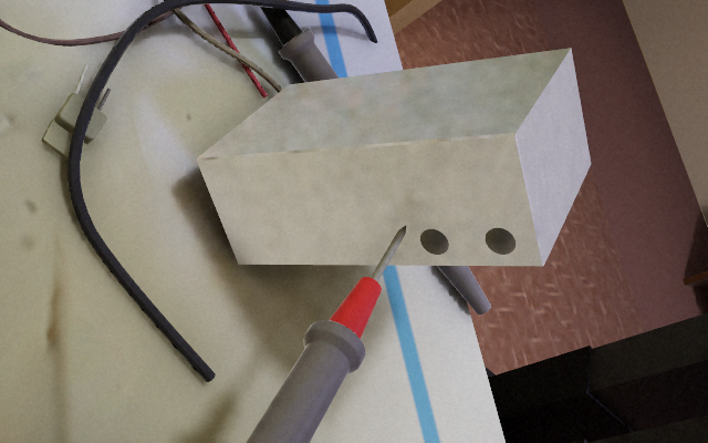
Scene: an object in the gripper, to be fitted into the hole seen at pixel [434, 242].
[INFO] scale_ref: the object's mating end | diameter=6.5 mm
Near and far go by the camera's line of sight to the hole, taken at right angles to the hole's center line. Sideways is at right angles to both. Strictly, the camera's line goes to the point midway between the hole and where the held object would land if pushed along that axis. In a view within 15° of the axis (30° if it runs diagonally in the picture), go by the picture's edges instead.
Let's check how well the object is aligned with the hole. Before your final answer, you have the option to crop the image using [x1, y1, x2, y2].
[340, 170, 490, 320]
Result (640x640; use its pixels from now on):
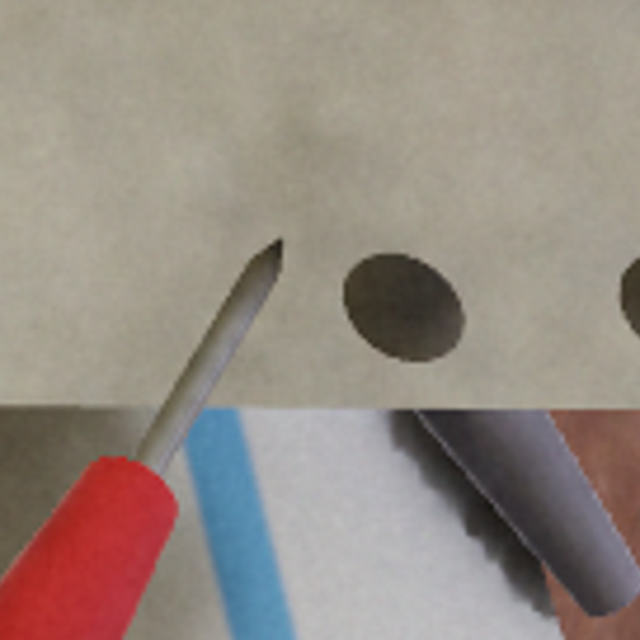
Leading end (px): (283, 235)
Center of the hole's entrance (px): (403, 308)
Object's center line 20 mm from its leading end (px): (146, 466)
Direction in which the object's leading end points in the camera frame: [0.42, -0.63, 0.66]
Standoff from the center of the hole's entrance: 0 mm
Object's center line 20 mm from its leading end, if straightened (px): (142, 427)
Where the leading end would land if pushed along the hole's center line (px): (284, 234)

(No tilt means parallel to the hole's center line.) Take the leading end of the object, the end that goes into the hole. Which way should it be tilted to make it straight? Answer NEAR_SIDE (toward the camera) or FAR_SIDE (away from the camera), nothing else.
FAR_SIDE

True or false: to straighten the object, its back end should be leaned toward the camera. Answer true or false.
true
